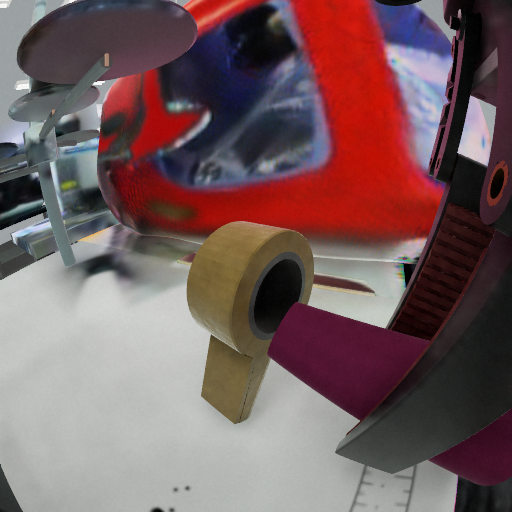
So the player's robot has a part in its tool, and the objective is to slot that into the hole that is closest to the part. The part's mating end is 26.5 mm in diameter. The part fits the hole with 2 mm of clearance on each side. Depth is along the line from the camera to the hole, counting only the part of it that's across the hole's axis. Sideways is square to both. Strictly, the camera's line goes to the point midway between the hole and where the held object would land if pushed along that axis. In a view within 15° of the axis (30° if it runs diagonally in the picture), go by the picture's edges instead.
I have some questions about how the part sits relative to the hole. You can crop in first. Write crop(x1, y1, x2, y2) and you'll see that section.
crop(180, 200, 460, 480)
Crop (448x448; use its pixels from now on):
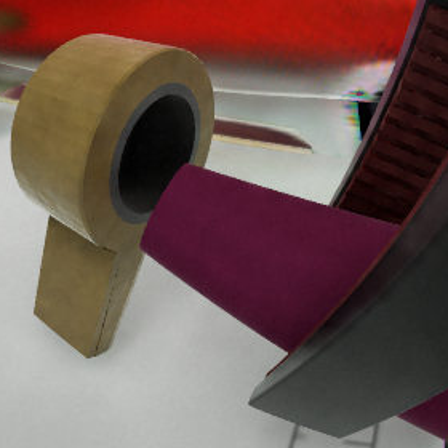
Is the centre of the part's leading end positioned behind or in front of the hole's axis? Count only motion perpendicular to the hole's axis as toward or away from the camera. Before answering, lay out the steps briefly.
Leading end at [165, 206], hole at [160, 155]
Gap along the axis ≈ 9.5 mm
Pushed straight in, it lands at [132, 191]
Its miss has a component of 12.3 px toward the viewer
Scale that way ≈ 2.24 px/mm
Offset = 12.3 / 2.24 = 5.5 mm
Final answer: in front
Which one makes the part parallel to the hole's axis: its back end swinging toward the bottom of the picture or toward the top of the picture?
up
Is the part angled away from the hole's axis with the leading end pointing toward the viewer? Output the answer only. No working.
yes
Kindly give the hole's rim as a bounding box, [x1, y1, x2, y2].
[118, 94, 194, 213]
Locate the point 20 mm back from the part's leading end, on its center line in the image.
[247, 248]
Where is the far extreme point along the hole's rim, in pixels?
[186, 169]
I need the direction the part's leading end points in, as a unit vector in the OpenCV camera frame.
[-0.84, -0.38, 0.37]
